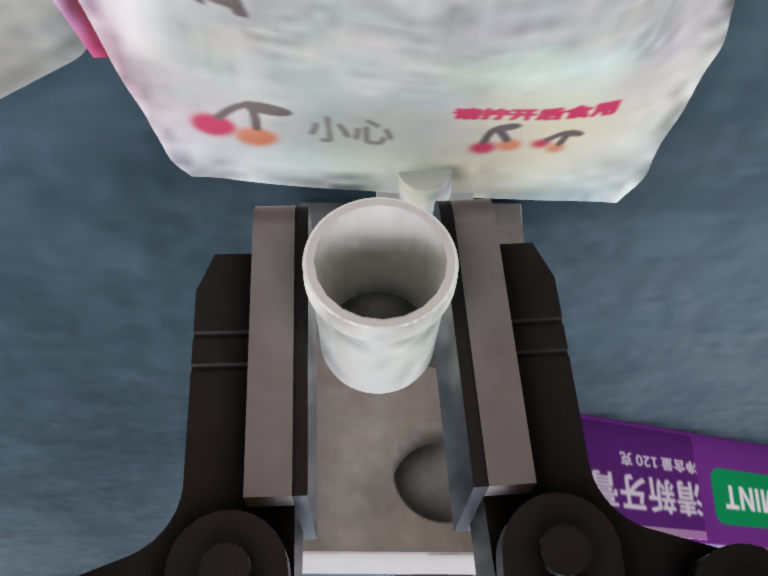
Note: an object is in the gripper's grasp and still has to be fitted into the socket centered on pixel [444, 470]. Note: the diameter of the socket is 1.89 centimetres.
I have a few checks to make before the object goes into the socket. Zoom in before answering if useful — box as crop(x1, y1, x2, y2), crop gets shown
crop(230, 206, 600, 576)
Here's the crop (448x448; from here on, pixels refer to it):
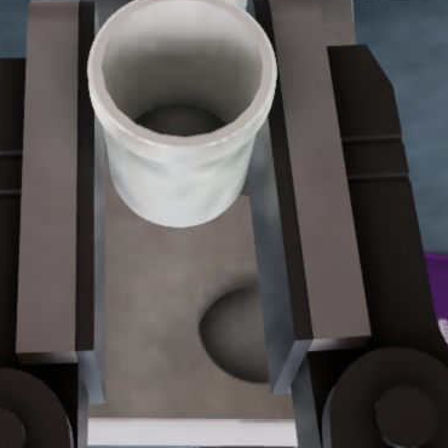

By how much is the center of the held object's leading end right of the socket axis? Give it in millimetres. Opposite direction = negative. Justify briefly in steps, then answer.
Leading end at [178, 169], socket at [259, 319]
Gap along the axis ≈ 51.6 mm
Pushed straight in, it lands at [180, 312]
Its miss has a component of 79.6 px left
Scale that way ≈ 6.64 px/mm
Offset = 79.6 / 6.64 = 12.0 mm
Final answer: -12.0

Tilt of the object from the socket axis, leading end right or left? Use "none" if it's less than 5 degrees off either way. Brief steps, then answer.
Leading end at [178, 169]
20 mm back along its center line: [182, 75]
If it were straight, that would be at [177, 78]
The difference has a component of 4.4 px right
At about 10.84 px/mm, that's 4.4 / 10.84 = 0.4 mm
Its tail end leans asin(0.4 / 20) = 1° that way, so its leading end points left
Final answer: none
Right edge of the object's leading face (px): [245, 176]
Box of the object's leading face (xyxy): [111, 111, 245, 232]
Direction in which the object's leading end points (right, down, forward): [-0.02, 0.49, 0.87]
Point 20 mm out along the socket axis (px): [268, 276]
